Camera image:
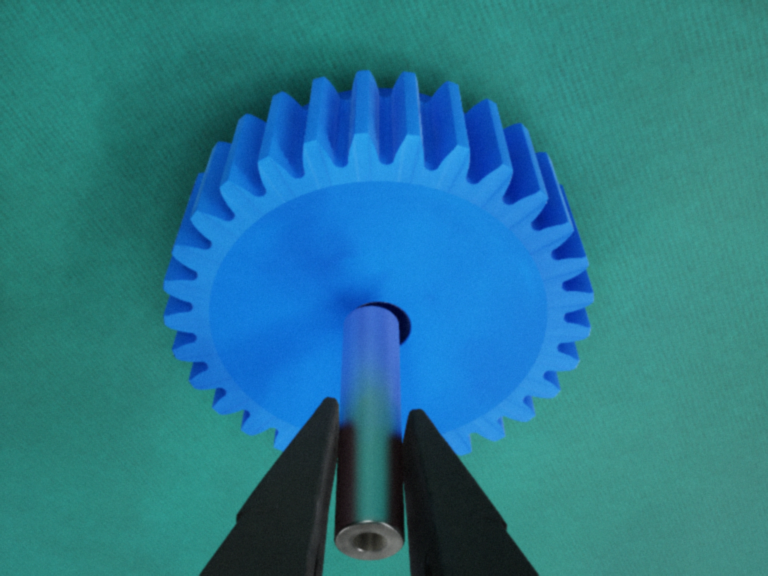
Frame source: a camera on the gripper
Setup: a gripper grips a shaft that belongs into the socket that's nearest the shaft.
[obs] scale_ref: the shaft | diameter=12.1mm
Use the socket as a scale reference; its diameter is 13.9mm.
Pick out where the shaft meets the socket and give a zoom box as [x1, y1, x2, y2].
[260, 190, 550, 480]
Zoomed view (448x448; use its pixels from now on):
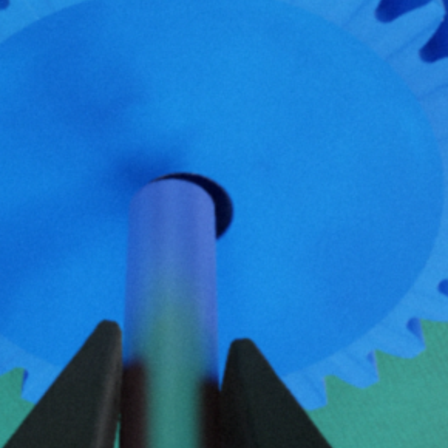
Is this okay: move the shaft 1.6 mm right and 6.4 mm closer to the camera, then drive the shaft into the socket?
Not yet. That move goes the wrong way. Swing the shaft's tail end 4 deg closer to the camera, pivoting on its leading end. Shift the shaft 1.6 mm right and 6.4 mm farther from the camera. Then guide it straight in.
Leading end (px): (171, 208)
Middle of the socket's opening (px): (182, 212)
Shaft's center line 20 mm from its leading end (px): (170, 316)
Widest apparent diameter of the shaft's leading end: 86 px
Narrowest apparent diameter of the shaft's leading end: 61 px
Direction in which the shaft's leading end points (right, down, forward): [-0.01, -0.66, 0.75]
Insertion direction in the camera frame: [0.00, -0.60, 0.80]
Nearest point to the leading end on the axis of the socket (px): (182, 243)
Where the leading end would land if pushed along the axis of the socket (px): (172, 178)
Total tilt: 4 deg
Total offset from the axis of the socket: 6.6 mm
